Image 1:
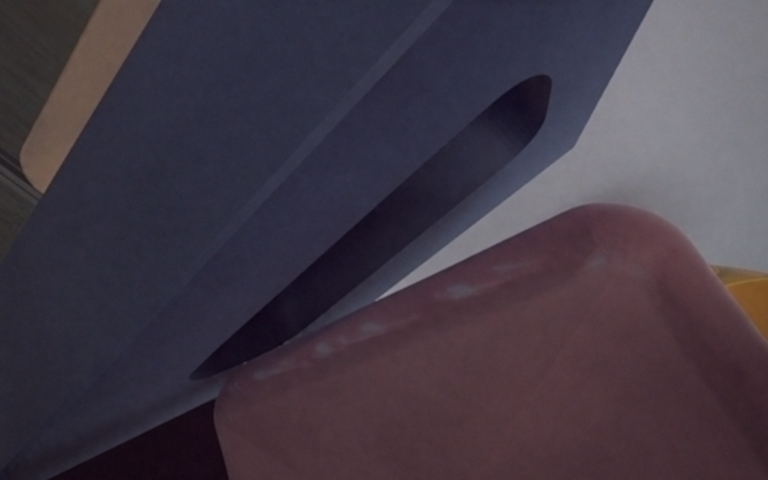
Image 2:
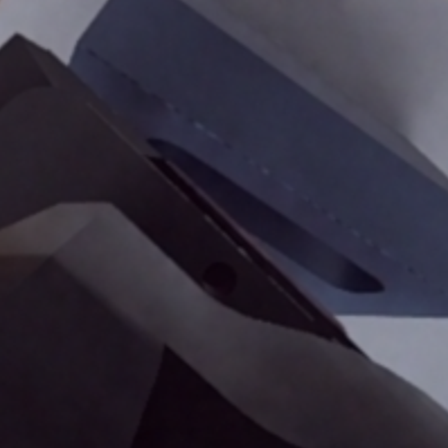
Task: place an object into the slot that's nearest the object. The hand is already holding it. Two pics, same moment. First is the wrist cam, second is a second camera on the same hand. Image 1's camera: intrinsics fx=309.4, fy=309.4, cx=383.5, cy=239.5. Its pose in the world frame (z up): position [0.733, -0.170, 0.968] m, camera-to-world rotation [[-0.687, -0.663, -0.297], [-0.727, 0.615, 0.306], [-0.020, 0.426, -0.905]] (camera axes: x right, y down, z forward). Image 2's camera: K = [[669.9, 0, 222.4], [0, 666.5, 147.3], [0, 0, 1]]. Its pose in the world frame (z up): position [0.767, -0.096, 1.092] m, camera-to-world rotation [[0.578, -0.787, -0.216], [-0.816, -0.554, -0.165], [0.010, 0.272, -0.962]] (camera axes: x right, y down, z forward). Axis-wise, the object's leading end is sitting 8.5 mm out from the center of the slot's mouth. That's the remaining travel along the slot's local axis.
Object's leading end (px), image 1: (386, 299)
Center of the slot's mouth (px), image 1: (359, 261)
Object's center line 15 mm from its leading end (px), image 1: (420, 385)
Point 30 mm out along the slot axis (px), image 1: (460, 414)
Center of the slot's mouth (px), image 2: (259, 220)
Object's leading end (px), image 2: (246, 247)
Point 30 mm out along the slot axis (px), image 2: (208, 316)
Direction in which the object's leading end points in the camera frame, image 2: [0.59, -0.66, 0.46]
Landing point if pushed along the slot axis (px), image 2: (260, 221)
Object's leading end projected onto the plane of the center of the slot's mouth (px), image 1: (360, 260)
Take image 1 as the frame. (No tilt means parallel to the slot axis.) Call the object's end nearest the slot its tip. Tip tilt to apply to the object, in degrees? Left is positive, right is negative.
+12°
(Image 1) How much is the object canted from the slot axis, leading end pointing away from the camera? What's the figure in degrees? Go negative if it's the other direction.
0
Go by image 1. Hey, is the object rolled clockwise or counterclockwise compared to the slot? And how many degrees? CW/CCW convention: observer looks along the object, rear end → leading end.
2° counterclockwise
